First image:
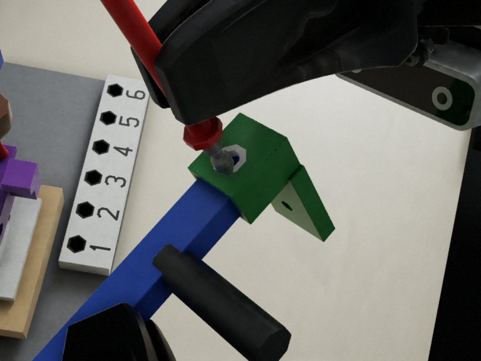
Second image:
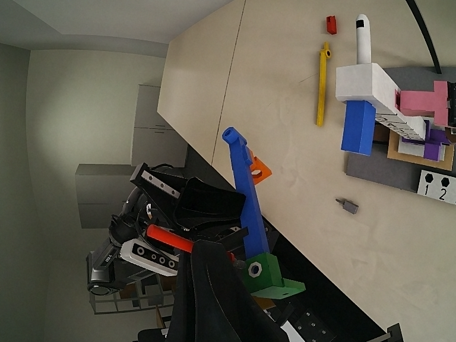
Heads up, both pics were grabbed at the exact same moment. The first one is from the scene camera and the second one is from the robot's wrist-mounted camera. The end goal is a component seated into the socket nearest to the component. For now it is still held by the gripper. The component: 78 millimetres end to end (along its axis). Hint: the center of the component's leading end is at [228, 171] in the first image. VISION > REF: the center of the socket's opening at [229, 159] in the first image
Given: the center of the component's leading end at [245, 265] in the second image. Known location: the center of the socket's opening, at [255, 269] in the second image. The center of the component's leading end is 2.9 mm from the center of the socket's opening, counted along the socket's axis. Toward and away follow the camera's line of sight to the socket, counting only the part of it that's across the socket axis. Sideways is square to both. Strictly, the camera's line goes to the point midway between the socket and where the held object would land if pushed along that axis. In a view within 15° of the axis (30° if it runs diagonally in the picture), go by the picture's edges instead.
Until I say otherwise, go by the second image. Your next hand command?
Shift the component 7 mm to the near side. Then slide it straight in.
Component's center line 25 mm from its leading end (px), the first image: [195, 120]
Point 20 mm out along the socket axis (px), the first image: [204, 119]
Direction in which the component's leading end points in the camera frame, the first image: [0.36, 0.56, 0.75]
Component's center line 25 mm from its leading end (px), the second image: [221, 258]
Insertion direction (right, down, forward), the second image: [0.65, 0.50, 0.58]
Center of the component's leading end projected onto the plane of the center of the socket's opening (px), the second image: [247, 266]
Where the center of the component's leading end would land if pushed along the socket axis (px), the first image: [232, 177]
